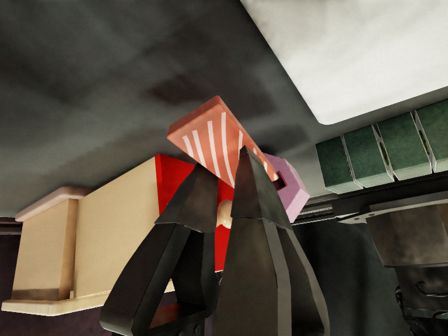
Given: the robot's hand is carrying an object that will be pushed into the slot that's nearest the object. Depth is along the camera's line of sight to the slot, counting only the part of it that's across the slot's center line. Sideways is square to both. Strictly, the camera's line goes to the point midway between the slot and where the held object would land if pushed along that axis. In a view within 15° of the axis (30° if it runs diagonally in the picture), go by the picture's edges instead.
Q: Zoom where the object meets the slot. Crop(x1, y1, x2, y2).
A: crop(130, 90, 300, 260)
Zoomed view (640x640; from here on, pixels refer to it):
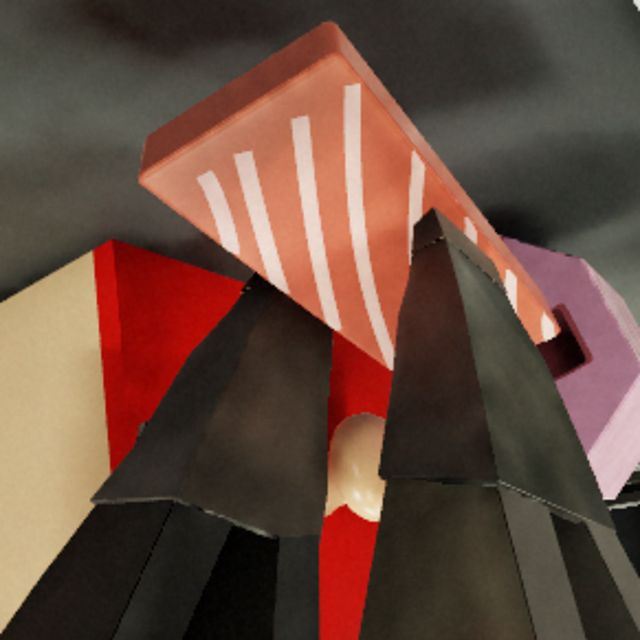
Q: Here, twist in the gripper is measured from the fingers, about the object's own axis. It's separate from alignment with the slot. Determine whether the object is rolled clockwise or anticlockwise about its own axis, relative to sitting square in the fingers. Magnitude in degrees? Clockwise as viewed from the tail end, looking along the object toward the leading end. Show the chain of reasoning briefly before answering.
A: Across its leading end, its midline runs from (422, 379) to (552, 311)
Square in the fingers, that would run from (418, 350) to (558, 342)
So it's rolled about 26° anticlockwise
Answer: anticlockwise, 26 deg
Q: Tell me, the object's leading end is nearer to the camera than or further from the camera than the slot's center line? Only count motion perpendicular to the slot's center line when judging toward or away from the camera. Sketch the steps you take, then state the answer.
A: Leading end at (486, 346), slot at (510, 368)
Gap along the axis ≈ 27.6 mm
Pushed straight in, it lands at (538, 375)
Its miss has a component of 27.9 px nearer to the camera
Scale that way ≈ 4.94 px/mm
Offset = 27.9 / 4.94 = 5.6 mm
Answer: nearer
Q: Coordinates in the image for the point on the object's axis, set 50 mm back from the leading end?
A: (355, 218)
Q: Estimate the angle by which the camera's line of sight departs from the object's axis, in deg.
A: 27 deg
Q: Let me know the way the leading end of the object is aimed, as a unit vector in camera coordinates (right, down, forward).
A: [0.44, 0.36, 0.82]
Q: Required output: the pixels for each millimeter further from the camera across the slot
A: 4.9
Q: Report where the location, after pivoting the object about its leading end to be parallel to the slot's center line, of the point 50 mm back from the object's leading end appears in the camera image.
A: (337, 264)
